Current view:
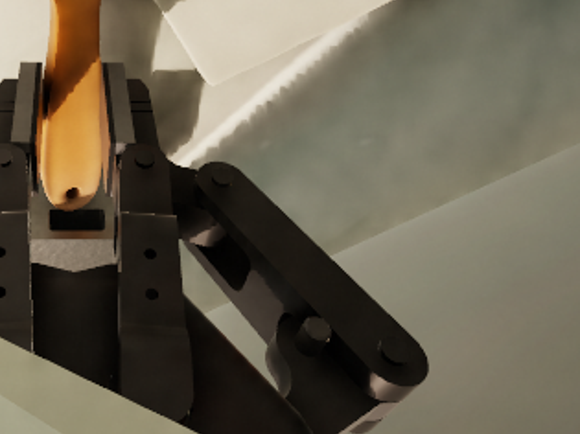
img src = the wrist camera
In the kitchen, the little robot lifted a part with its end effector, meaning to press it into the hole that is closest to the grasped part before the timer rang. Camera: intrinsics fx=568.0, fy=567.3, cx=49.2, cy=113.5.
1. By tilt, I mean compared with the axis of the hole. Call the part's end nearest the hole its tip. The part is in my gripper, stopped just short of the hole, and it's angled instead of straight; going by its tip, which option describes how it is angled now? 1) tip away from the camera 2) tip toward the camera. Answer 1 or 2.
1
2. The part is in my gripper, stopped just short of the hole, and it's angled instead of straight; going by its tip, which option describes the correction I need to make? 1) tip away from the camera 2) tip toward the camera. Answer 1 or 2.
2
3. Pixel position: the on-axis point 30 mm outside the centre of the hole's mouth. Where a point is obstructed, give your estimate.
[77, 165]
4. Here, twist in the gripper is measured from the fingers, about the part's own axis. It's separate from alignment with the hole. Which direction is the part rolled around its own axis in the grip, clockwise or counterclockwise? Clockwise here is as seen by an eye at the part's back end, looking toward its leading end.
counterclockwise
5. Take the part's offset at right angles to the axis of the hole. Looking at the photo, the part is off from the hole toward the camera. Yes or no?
No
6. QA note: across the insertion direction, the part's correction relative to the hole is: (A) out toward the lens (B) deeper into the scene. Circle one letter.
A
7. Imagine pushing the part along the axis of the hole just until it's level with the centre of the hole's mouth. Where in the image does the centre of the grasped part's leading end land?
[70, 204]
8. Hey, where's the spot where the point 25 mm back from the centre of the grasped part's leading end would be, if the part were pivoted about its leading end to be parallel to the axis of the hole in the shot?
[70, 157]
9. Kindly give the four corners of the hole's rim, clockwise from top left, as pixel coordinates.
[48, 209], [104, 208], [105, 230], [47, 231]
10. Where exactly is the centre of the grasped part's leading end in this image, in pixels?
[70, 202]
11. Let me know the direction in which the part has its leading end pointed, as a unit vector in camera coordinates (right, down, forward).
[0.02, 0.72, 0.69]
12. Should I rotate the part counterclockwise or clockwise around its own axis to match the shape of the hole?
clockwise
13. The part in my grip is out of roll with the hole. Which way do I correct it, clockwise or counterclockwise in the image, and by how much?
Clockwise, by 14°.
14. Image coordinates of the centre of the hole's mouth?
[76, 219]
